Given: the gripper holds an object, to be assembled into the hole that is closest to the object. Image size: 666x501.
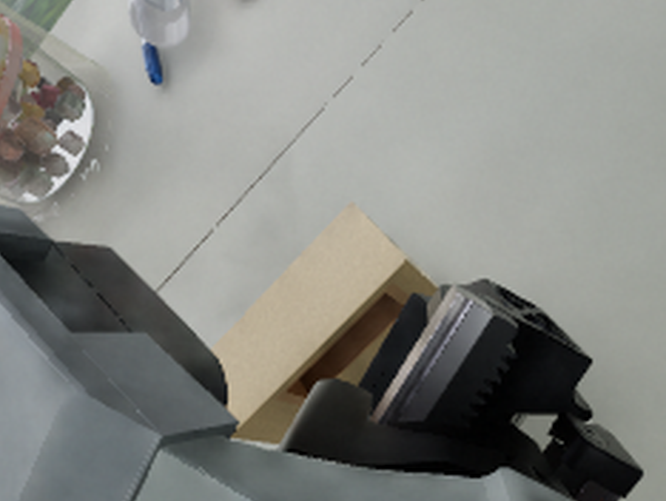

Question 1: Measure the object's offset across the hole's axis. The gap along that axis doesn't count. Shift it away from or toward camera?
Away
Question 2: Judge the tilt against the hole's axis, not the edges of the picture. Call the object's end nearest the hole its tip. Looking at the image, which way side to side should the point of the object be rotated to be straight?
Right
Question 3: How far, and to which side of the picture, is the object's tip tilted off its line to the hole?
12° to the left
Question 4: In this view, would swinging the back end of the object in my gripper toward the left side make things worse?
No
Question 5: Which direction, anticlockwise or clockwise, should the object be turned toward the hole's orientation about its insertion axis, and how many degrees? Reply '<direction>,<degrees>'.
clockwise,13
